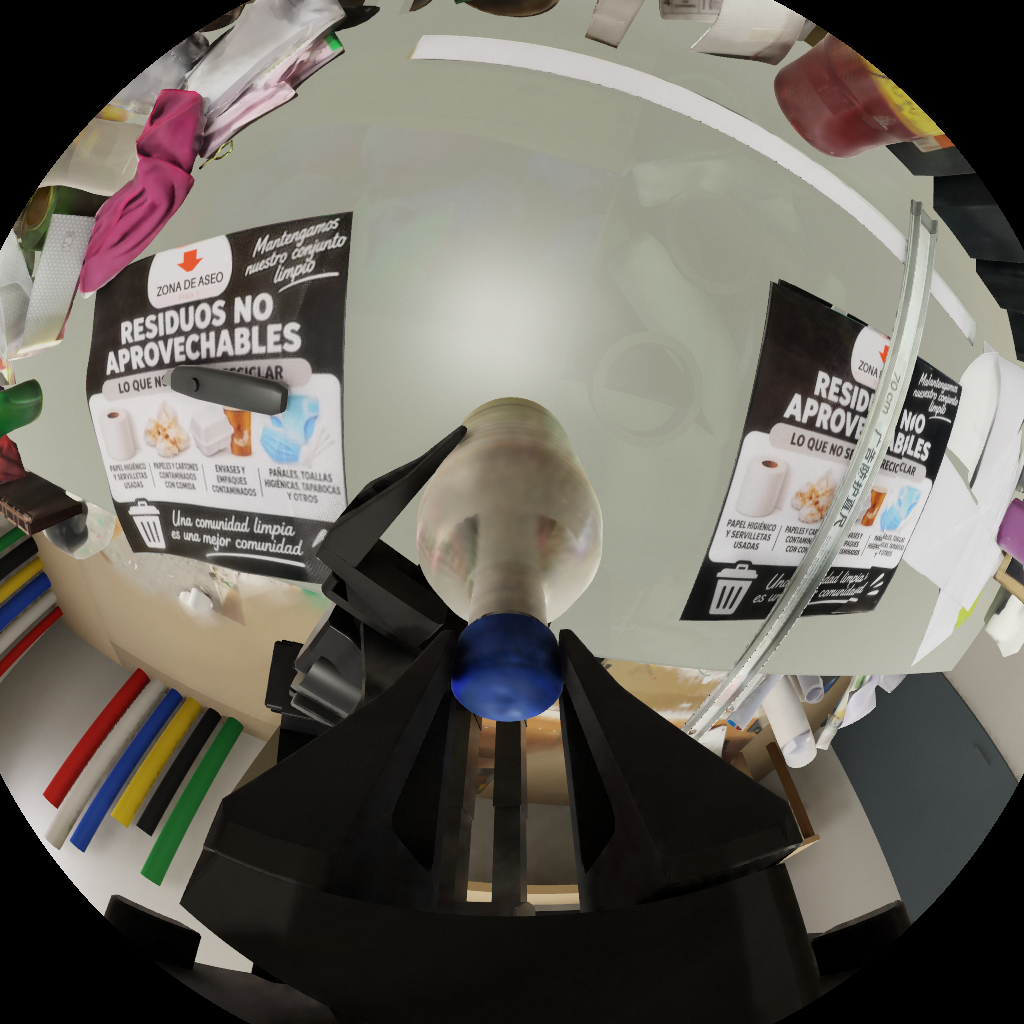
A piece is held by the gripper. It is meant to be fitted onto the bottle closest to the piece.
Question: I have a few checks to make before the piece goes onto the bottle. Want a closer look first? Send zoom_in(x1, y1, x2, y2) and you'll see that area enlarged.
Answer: zoom_in(420, 570, 600, 750)
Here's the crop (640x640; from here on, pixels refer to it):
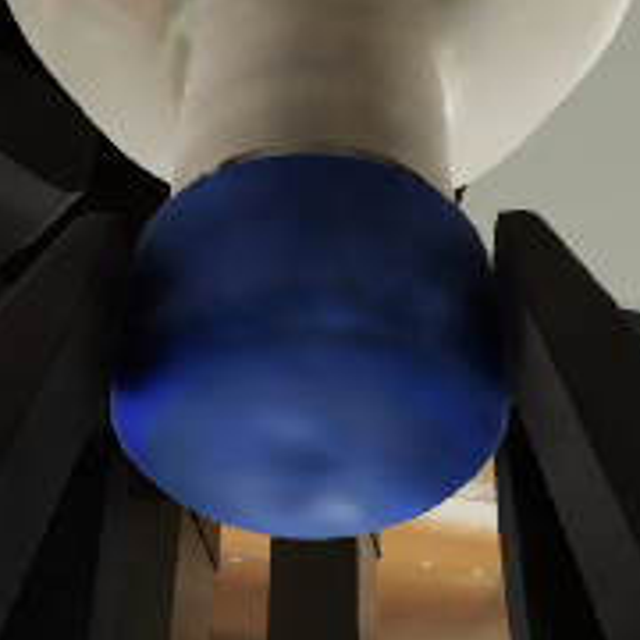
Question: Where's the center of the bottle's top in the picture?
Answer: (311, 253)
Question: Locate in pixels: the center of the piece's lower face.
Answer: (310, 290)
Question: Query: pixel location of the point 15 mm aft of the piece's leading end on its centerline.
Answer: (309, 438)
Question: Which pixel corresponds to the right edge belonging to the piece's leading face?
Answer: (491, 290)
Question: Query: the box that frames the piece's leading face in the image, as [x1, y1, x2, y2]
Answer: [129, 153, 491, 406]
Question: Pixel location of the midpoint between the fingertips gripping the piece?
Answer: (309, 272)
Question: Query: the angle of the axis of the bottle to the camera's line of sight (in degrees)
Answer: 45°
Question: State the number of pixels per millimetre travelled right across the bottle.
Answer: 12.3
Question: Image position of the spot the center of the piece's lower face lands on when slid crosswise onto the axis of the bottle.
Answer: (310, 305)
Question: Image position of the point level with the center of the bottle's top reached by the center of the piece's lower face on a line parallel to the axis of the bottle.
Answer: (311, 238)
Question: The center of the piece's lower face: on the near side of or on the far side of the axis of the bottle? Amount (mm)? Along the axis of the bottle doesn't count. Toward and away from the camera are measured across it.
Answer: Near side, 2 mm
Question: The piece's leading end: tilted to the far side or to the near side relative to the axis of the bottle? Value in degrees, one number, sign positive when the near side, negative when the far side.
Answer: -1
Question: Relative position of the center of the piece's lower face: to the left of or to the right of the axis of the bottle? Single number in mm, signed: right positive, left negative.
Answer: 0
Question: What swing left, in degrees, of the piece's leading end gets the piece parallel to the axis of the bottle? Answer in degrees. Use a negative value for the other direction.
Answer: -1
